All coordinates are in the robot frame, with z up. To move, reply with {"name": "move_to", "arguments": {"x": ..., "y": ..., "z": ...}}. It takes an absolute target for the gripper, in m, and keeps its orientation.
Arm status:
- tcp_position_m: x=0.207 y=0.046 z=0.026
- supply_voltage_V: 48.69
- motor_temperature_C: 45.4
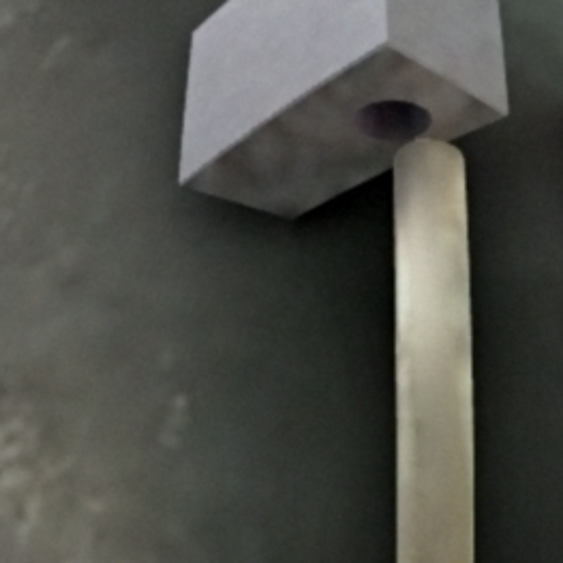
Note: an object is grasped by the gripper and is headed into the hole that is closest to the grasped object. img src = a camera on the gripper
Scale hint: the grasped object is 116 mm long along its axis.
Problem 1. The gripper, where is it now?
x=0.207 y=0.046 z=0.026
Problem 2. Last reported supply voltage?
48.69 V
